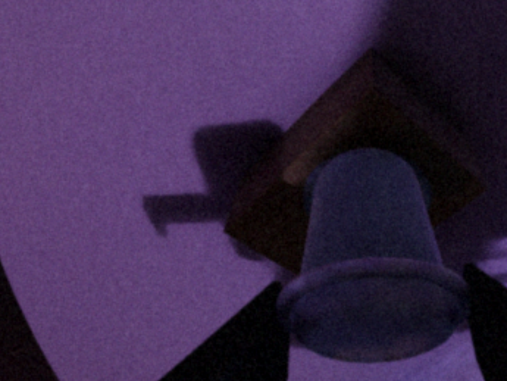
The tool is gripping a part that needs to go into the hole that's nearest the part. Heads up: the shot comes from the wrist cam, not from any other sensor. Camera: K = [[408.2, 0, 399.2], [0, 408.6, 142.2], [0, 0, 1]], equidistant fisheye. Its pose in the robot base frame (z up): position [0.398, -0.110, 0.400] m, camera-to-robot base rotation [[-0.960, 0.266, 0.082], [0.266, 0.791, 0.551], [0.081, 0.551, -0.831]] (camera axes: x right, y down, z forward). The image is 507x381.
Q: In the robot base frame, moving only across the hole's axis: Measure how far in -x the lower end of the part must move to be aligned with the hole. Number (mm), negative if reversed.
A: -3.4
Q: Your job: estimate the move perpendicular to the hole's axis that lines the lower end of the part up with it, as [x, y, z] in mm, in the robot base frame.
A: [3.4, 11.1, 0.0]
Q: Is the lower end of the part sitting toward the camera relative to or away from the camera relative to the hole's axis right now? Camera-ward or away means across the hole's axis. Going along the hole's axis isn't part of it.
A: Toward
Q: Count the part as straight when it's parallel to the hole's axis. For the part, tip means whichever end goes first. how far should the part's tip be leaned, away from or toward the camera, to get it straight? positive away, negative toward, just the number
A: +7°
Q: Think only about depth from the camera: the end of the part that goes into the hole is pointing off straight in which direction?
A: Toward the camera
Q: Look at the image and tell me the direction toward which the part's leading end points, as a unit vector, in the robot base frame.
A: [-0.02, -0.12, -0.99]
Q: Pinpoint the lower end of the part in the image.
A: (366, 182)
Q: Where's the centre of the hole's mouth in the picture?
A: (367, 201)
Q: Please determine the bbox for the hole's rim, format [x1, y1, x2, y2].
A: [312, 155, 423, 239]
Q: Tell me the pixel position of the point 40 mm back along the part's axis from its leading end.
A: (375, 332)
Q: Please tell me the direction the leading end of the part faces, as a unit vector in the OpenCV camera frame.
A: [-0.09, -0.65, 0.76]
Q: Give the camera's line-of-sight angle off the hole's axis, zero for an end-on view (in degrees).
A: 42°
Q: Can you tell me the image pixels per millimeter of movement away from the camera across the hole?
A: 2.7
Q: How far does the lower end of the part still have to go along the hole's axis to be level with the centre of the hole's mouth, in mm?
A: 5.7 mm
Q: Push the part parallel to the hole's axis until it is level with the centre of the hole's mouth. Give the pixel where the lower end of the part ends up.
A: (366, 168)
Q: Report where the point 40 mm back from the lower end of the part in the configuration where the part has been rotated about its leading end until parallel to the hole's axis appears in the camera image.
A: (372, 320)
